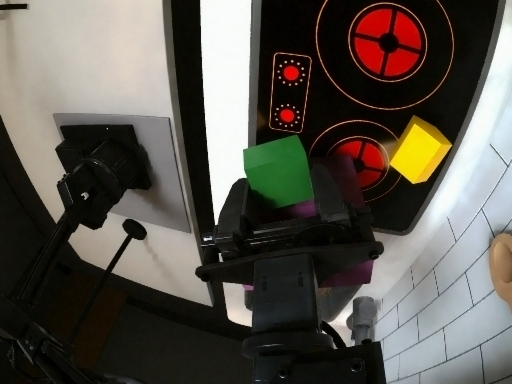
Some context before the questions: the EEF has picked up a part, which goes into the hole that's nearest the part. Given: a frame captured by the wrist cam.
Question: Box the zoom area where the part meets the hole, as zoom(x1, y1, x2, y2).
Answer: zoom(190, 130, 360, 300)
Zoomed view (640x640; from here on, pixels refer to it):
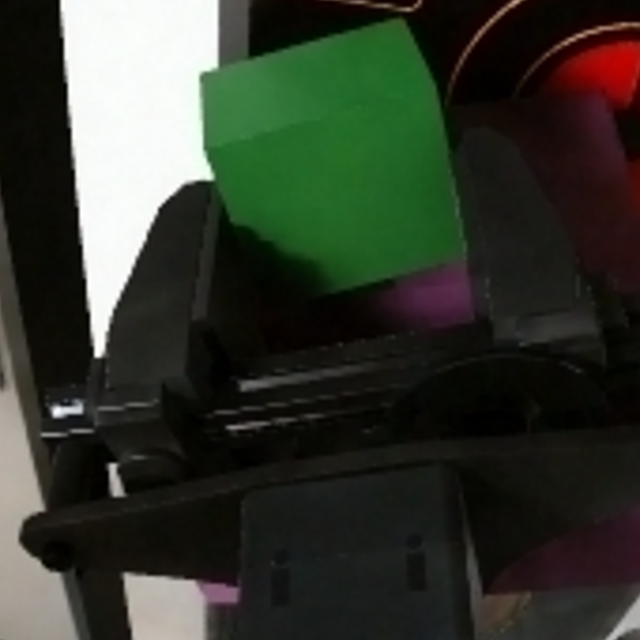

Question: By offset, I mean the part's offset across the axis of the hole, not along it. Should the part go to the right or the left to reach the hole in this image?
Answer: The left

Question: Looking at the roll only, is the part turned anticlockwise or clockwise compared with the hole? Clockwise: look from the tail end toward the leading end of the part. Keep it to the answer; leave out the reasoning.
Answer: Anticlockwise

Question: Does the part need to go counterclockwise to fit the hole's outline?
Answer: No

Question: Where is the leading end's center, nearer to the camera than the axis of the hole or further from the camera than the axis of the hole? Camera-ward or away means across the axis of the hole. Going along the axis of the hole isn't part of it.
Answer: Further

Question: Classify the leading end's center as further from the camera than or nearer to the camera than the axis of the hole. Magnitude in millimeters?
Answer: Further, 21.7 mm

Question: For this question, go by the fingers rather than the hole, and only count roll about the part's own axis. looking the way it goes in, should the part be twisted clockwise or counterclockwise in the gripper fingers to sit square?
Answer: clockwise

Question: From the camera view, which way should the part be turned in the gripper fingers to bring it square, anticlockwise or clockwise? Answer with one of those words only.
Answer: clockwise

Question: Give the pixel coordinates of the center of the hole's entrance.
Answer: (353,352)

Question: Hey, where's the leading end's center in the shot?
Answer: (355,240)

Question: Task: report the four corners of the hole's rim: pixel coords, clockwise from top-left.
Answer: (250,304), (470,282), (475,407), (226,426)

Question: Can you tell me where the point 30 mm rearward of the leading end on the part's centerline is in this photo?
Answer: (318,110)

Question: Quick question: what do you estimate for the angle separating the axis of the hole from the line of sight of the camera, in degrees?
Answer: 45°

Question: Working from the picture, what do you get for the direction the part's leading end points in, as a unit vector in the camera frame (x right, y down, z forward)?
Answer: [0.28, 0.75, 0.60]

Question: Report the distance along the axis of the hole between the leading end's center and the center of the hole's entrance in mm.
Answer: 7.2 mm

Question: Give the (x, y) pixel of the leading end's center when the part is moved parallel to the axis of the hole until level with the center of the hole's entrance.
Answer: (362,268)
